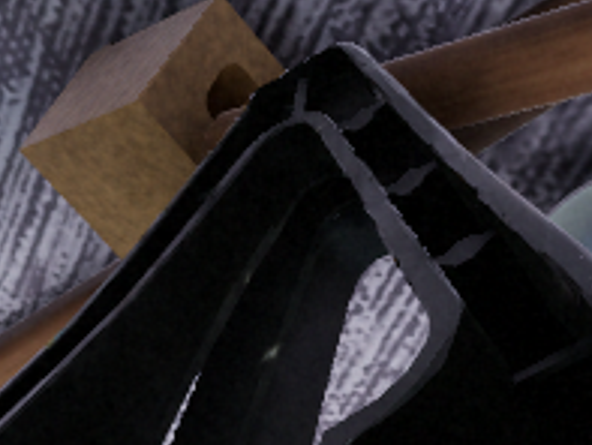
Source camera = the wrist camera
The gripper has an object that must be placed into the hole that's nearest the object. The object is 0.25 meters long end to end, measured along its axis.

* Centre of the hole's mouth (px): (236, 102)
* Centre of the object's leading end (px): (222, 150)
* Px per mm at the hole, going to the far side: 6.0
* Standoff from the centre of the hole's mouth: 3.5 mm
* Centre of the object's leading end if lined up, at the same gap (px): (254, 95)
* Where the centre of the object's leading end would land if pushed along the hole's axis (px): (203, 156)
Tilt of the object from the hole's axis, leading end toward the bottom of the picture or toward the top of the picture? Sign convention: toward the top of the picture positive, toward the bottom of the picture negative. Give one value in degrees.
2
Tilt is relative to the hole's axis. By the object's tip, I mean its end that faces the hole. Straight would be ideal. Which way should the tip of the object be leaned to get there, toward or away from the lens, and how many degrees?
Away from the lens, 7°
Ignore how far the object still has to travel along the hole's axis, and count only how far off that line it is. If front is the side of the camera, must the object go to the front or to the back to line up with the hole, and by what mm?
To the back, 7.1 mm.
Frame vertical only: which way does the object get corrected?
Toward the top
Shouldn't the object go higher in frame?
Yes
